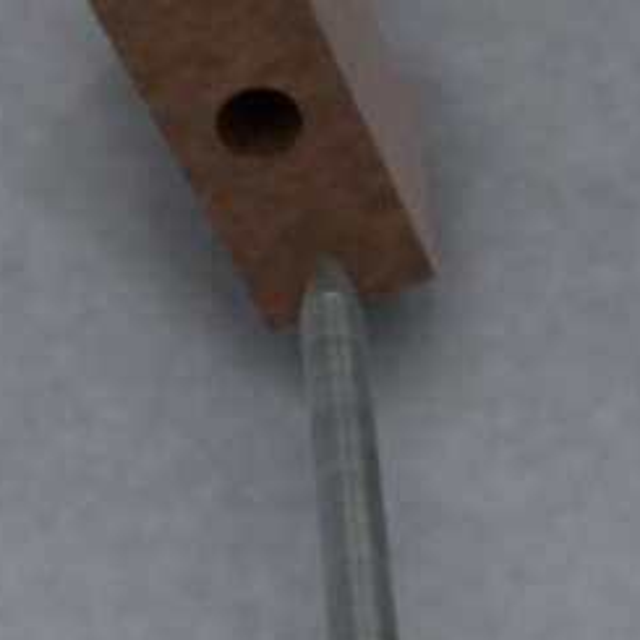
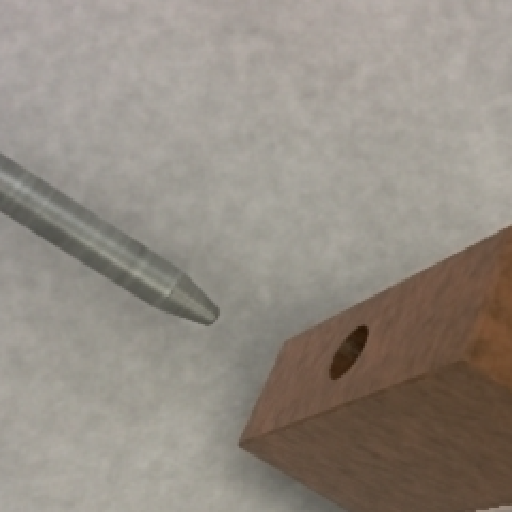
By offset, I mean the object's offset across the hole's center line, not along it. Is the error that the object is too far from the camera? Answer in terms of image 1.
Yes
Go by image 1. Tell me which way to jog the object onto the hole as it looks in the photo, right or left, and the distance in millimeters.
Left, 5.3 millimeters
